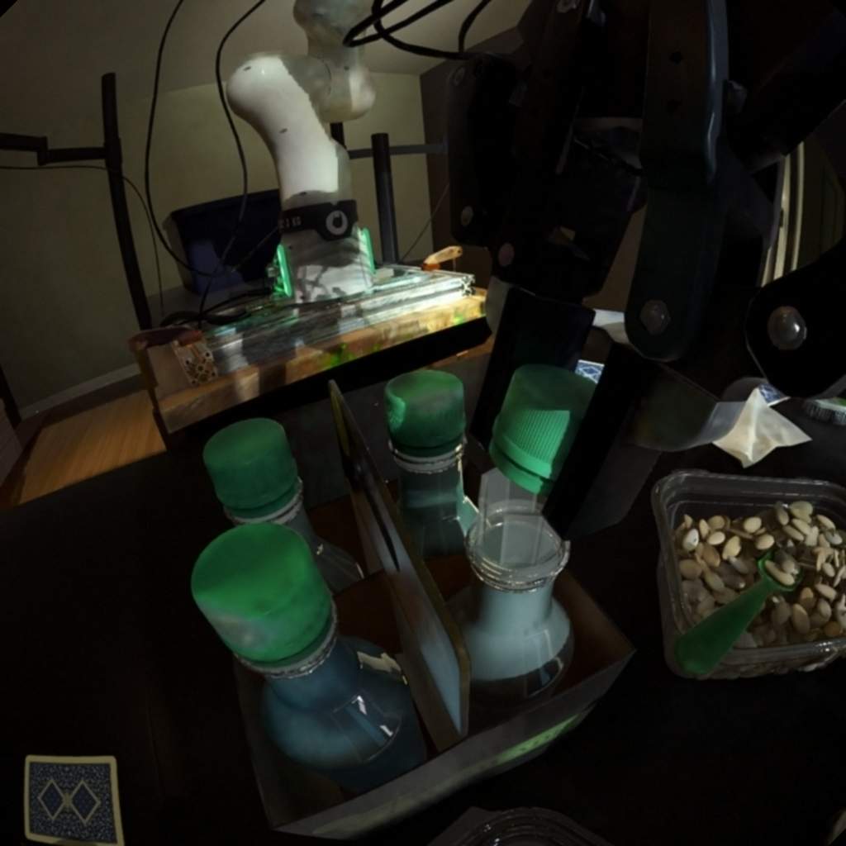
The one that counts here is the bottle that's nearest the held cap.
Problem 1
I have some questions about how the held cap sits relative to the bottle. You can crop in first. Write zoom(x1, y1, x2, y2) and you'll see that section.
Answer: zoom(430, 320, 680, 570)
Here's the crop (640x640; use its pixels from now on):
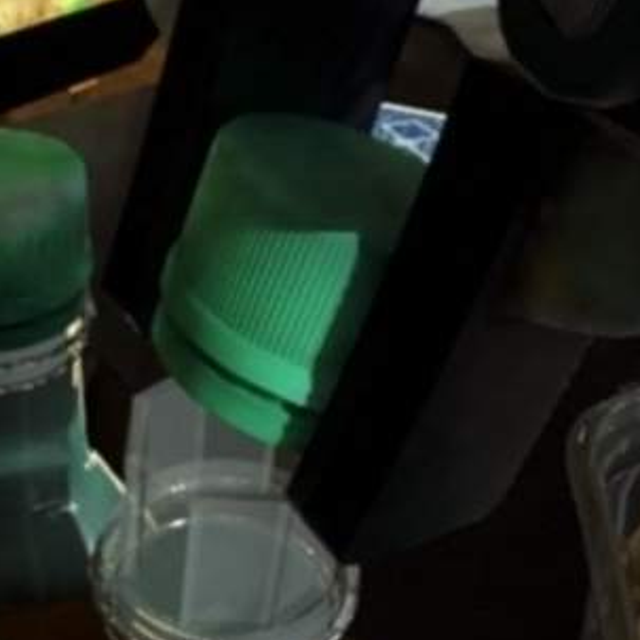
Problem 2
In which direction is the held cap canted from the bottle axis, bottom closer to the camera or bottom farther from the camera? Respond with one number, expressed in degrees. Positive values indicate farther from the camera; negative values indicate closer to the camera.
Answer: -6
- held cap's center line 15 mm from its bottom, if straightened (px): (303, 216)
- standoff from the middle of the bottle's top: 3 mm
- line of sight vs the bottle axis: 50°
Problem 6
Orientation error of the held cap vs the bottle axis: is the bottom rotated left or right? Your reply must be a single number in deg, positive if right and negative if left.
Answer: -15
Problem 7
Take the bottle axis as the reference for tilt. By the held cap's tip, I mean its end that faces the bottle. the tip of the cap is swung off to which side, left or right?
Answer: left
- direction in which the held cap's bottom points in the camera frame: [-0.21, 0.85, 0.48]
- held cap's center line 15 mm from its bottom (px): (350, 217)
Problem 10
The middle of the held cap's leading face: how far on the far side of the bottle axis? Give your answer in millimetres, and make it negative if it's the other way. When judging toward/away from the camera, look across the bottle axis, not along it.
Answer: +5
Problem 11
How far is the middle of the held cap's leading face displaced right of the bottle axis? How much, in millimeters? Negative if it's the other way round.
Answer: +3
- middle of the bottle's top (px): (242, 432)
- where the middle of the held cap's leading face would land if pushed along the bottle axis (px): (282, 399)
